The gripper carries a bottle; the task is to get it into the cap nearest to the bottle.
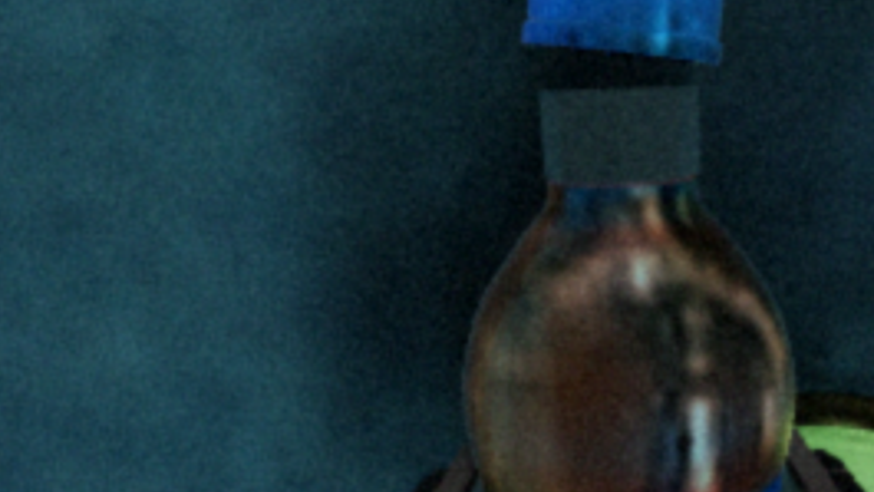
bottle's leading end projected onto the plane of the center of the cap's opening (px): [622, 53]
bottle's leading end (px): [619, 88]
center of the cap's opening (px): [622, 53]

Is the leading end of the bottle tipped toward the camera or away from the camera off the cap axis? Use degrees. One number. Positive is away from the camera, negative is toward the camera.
1
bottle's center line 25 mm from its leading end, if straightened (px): [606, 239]
